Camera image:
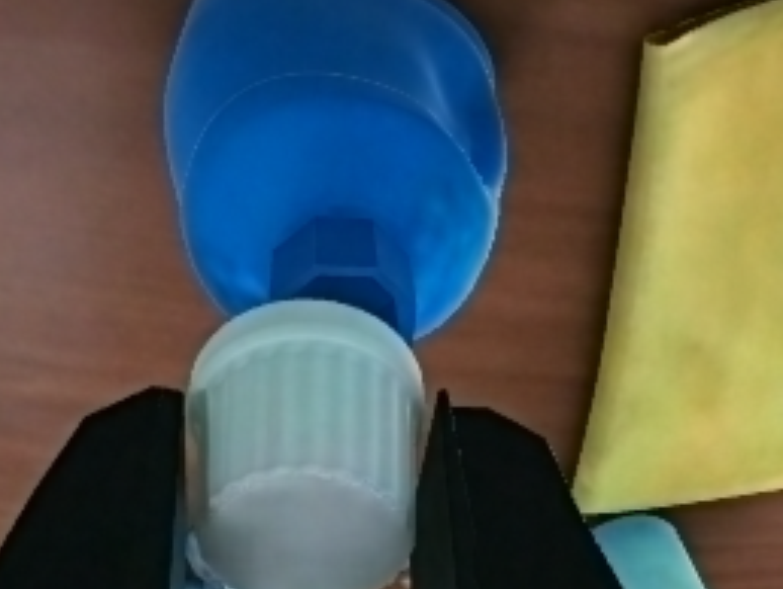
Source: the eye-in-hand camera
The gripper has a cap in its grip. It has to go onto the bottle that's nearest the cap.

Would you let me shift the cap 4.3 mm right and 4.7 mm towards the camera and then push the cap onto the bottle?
Not yet. That move goes the wrong way. Shift the cap 4.3 mm right and 4.7 mm away from the camera. Then push it straight on.
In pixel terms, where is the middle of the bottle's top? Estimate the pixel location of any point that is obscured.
(341, 328)
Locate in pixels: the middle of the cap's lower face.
(306, 390)
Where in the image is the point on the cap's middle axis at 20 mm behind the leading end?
(305, 520)
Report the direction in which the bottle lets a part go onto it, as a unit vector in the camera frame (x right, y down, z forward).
[0.00, -0.45, 0.89]
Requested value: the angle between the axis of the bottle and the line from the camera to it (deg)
36°
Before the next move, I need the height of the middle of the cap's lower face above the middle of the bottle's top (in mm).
18.3 mm
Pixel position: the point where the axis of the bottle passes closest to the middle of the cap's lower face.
(345, 420)
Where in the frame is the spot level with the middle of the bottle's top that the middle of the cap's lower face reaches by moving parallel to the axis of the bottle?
(307, 299)
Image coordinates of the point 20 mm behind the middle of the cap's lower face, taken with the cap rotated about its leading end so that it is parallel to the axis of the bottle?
(305, 520)
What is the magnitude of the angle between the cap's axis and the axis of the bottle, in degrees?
0°
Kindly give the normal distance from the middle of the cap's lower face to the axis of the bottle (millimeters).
6.4 mm
